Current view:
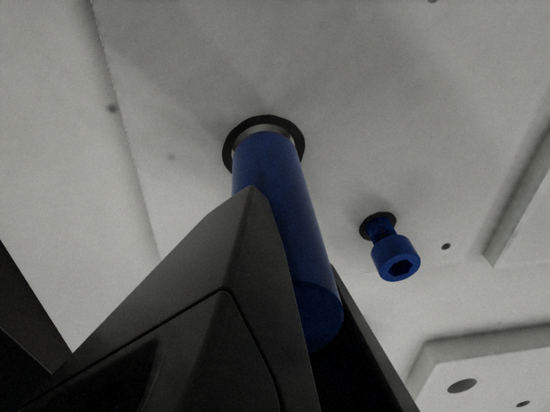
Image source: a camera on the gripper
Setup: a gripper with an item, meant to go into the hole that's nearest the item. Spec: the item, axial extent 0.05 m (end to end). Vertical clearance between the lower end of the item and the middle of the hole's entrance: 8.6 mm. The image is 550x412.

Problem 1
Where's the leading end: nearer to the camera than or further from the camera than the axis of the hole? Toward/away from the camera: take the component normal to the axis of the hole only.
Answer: Nearer
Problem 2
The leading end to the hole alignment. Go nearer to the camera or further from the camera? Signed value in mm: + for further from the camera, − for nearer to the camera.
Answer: +3.2
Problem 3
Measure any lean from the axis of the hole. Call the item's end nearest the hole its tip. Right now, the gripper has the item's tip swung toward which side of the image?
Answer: Right
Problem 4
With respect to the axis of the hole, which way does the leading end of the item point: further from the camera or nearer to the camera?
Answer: Further
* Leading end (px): (265, 160)
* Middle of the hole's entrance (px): (263, 153)
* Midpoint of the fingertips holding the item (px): (261, 236)
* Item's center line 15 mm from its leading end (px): (269, 193)
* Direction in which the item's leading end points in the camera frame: [-0.08, -0.55, 0.83]
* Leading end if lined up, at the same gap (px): (268, 171)
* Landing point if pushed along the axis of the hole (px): (261, 142)
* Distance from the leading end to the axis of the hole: 3.2 mm
